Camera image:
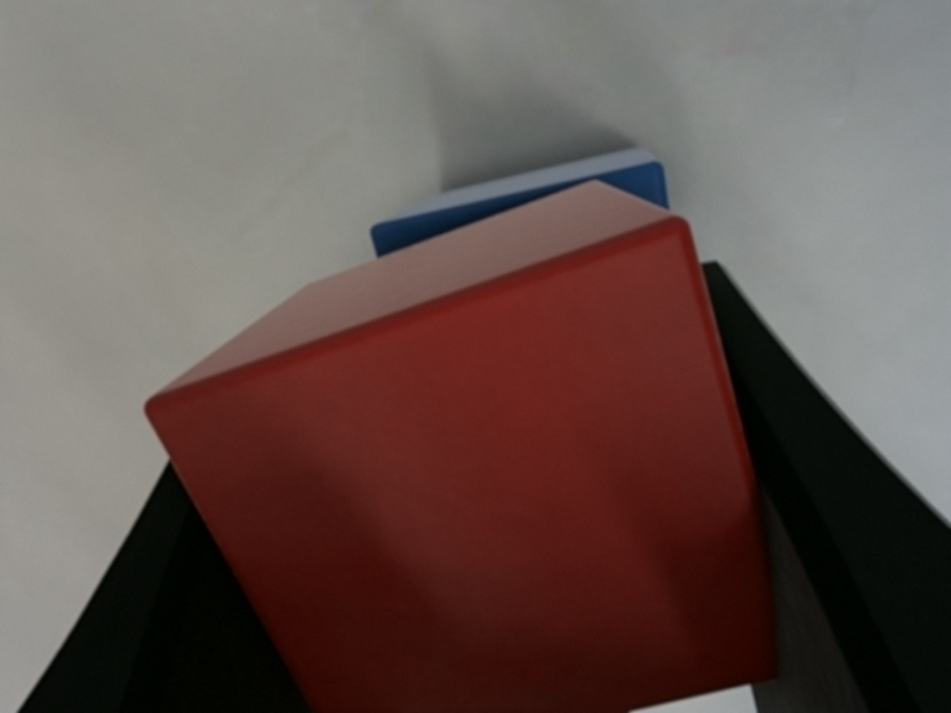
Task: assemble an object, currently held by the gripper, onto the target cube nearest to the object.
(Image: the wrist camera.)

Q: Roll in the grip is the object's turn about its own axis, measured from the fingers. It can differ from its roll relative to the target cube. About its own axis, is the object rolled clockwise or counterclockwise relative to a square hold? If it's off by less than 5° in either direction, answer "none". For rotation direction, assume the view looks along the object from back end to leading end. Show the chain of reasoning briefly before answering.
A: Across its leading end, its midline runs from (361, 411) to (640, 320)
Square in the fingers, that would run from (353, 391) to (645, 343)
So it's rolled about 9° counterclockwise
Final answer: counterclockwise
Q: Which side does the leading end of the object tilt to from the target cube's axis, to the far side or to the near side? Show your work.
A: If it were straight, the object would be seen about 24° from end-on
It's seen about 20° from end-on
Its back end leans 24 - 20 = 4° to the near side, so its leading end points to the far side
Final answer: far side
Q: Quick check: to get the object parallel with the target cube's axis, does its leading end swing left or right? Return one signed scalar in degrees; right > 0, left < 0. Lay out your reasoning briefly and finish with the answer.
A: Leading end at (495, 367)
30 mm back along its center line: (492, 454)
If it were straight, that would be at (455, 460)
The difference has a component of 32.2 px right
At about 8.48 px/mm, that's 32.2 / 8.48 = 3.8 mm
Its back end leans asin(3.8 / 30) = 7° that way, so its leading end points left
Final answer: 7
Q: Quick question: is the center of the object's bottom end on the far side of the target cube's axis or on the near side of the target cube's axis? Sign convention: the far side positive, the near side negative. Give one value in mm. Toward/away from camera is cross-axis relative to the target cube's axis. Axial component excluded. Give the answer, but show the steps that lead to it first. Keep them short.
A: Leading end at (495, 367), target cube at (535, 338)
Gap along the axis ≈ 7.3 mm
Pushed straight on, it lands at (502, 352)
Its miss has a component of 24.6 px to the far side
Scale that way ≈ 5.44 px/mm
Offset = 24.6 / 5.44 = 4.5 mm
Final answer: 4.5
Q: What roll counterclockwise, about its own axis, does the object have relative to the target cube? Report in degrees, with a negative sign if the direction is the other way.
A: 7
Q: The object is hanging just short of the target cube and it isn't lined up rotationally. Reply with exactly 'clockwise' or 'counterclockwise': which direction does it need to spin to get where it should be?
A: clockwise
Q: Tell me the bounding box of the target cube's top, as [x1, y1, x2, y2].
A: [364, 158, 703, 477]
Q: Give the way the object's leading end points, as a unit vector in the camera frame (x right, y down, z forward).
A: [0.05, -0.32, 0.95]
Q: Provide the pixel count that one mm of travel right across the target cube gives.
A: 5.9
